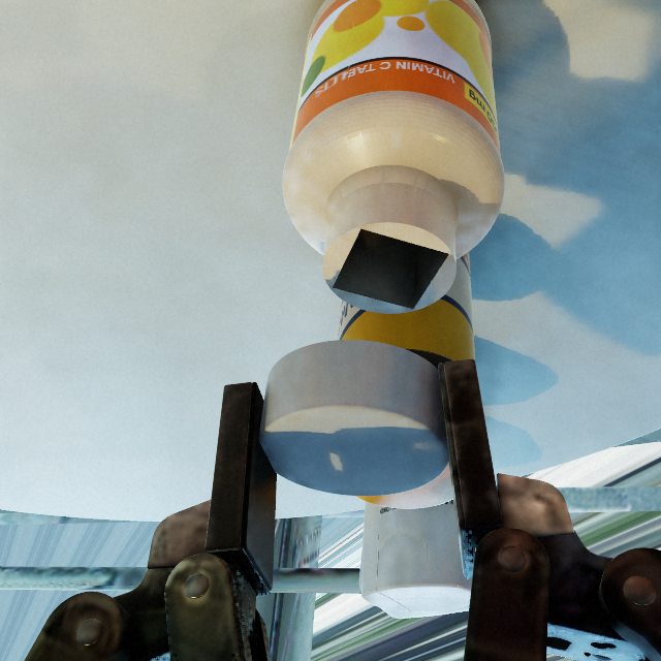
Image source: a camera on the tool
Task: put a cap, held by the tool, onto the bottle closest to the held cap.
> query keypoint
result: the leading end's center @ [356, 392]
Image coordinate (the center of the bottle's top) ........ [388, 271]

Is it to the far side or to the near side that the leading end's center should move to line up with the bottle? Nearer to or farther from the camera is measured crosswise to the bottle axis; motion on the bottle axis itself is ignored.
near side

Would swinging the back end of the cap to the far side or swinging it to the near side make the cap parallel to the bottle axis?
near side

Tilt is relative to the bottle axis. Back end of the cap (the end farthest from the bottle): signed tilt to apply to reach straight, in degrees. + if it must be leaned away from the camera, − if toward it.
-2°

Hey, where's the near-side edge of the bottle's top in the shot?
[392, 222]

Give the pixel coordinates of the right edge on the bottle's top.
[456, 274]

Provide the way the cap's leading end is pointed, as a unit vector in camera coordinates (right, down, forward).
[0.07, -0.80, 0.59]

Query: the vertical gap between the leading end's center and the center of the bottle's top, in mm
28.7 mm

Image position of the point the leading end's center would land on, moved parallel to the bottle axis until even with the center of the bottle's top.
[363, 293]

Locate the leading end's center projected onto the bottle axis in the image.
[384, 372]

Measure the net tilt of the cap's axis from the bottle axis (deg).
2°
